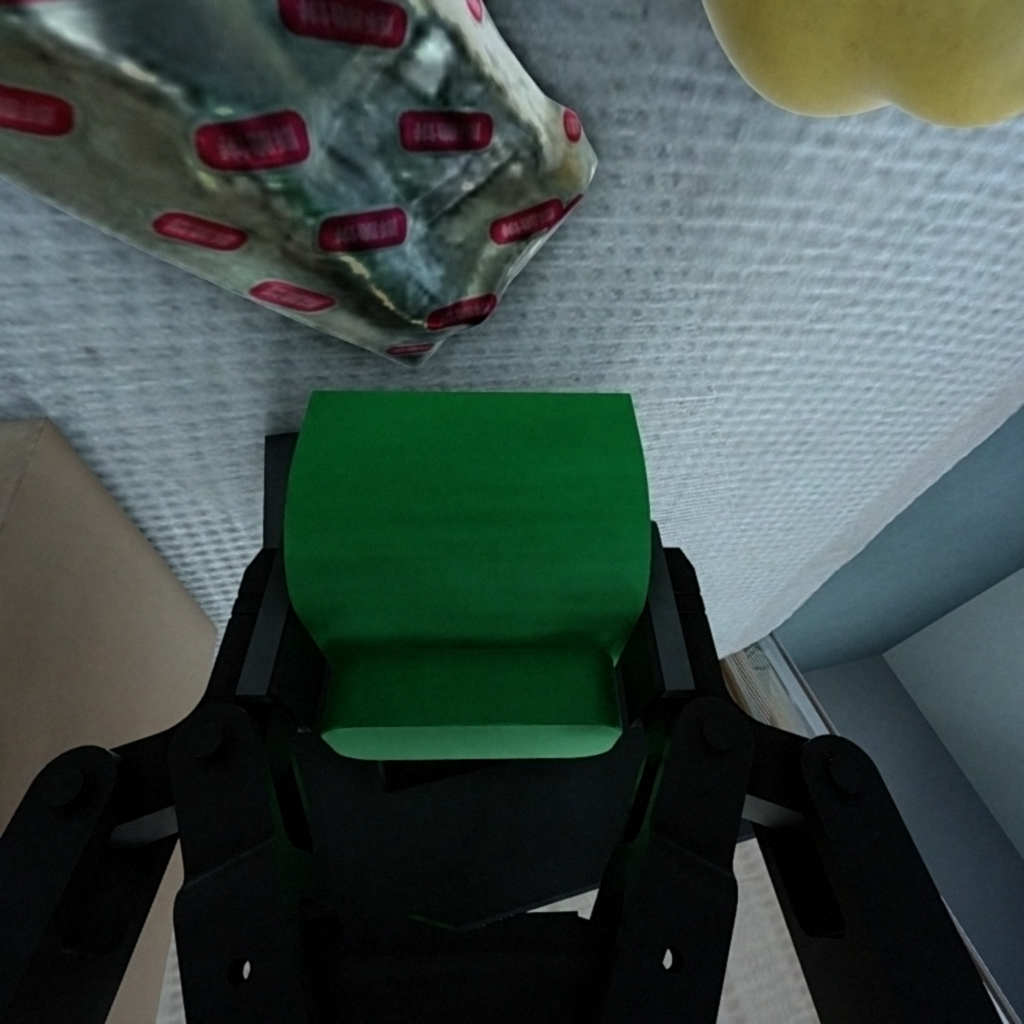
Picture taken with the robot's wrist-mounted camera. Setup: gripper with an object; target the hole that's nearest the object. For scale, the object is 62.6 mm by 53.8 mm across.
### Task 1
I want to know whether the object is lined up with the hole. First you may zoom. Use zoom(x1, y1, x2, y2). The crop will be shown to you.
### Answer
zoom(180, 350, 760, 930)
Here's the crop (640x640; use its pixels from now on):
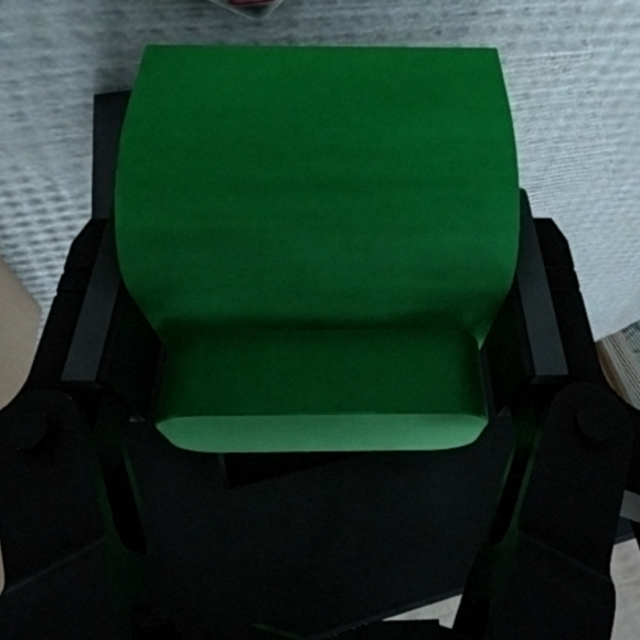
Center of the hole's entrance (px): (327,349)
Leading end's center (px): (328,328)
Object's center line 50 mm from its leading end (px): (321,213)
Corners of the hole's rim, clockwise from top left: (198,283), (410,242), (473,424), (218,491)
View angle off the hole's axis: 21°
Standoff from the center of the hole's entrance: 21 mm
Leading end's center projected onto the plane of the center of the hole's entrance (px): (327,361)
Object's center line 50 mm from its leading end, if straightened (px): (333,209)
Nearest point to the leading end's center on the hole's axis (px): (329,316)
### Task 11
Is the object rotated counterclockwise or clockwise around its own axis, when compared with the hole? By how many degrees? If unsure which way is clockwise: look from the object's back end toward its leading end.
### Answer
Clockwise, 13°
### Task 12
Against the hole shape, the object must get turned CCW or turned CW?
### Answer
CCW
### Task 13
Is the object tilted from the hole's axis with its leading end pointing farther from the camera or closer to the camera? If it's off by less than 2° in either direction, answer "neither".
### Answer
neither
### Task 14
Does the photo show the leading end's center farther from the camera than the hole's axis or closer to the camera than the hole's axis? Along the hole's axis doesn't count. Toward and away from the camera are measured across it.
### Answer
Closer
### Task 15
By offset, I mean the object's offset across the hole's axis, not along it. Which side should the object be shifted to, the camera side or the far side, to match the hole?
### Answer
The far side, 3 mm.
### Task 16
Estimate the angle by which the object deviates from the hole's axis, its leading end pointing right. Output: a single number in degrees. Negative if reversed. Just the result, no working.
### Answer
+2
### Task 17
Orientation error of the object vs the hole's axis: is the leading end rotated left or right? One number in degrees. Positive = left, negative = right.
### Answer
-2
